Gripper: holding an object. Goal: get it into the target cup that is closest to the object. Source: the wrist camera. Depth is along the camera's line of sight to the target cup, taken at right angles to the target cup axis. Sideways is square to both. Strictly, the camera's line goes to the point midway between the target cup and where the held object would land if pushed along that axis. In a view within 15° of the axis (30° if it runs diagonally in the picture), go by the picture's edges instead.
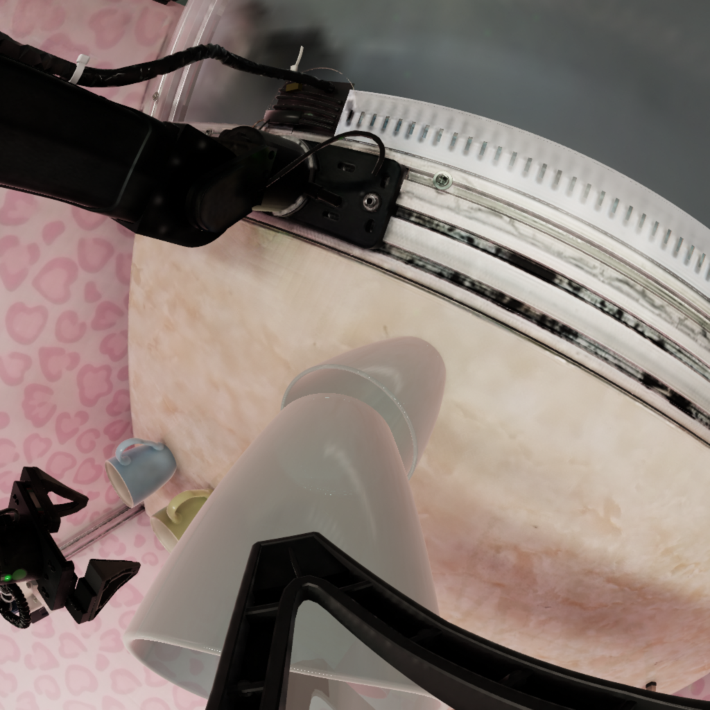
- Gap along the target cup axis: 16.6 mm
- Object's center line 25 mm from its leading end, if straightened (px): [301, 475]
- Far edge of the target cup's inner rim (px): [306, 472]
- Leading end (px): [331, 446]
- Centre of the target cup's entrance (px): [341, 439]

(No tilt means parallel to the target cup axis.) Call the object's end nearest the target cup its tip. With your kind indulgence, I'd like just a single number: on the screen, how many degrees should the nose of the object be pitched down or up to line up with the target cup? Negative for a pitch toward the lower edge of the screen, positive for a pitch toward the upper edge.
-20°

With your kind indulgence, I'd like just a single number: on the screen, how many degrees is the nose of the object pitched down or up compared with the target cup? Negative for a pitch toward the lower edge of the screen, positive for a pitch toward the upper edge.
+20°

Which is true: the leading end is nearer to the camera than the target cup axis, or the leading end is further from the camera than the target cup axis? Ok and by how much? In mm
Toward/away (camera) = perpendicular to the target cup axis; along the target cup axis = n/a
6.9 mm nearer
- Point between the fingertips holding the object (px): [298, 624]

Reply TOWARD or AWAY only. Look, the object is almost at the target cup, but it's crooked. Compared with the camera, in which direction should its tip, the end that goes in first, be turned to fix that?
TOWARD

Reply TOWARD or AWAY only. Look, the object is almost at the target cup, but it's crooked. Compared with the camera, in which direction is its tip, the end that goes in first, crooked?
AWAY
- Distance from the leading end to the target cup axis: 7.0 mm
